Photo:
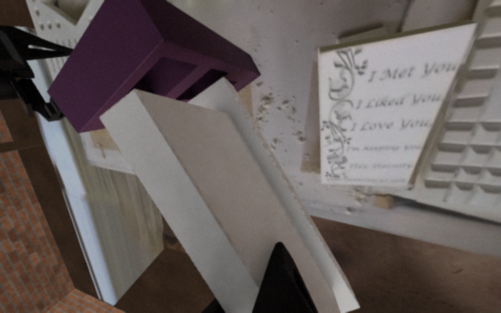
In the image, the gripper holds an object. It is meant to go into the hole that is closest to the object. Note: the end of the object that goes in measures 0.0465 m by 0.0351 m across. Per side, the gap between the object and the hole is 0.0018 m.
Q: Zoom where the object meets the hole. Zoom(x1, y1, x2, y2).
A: zoom(130, 20, 360, 250)
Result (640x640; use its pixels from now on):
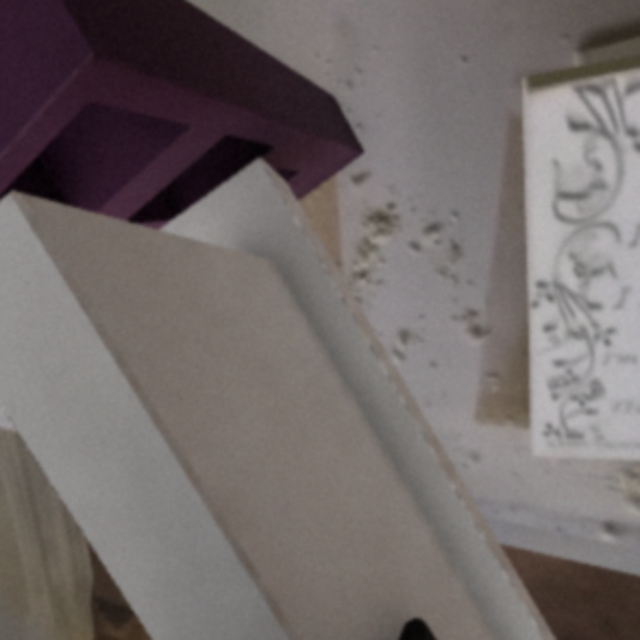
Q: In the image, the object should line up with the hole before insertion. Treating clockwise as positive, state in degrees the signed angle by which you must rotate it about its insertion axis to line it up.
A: -12°
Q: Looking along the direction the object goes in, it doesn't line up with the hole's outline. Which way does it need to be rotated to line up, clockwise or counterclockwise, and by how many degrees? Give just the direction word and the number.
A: counterclockwise 12
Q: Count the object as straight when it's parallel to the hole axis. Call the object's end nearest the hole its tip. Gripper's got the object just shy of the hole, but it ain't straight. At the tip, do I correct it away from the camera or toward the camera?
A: Toward
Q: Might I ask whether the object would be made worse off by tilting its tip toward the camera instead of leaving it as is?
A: No
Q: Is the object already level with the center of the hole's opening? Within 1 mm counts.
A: No
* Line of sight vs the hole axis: 73°
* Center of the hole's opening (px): (201, 183)
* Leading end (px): (221, 205)
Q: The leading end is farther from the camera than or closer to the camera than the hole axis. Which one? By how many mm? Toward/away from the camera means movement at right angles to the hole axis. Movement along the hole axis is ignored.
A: Unclear from this view: probably between 3.0 mm closer and 8.0 mm farther. A closer look or another angle would help.
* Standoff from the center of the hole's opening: 9.9 mm
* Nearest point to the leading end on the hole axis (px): (216, 208)
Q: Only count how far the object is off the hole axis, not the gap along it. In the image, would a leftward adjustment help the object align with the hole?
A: Yes
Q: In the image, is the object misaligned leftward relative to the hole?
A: No
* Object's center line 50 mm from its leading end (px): (292, 323)
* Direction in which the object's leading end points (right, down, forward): [-0.51, -0.86, -0.06]
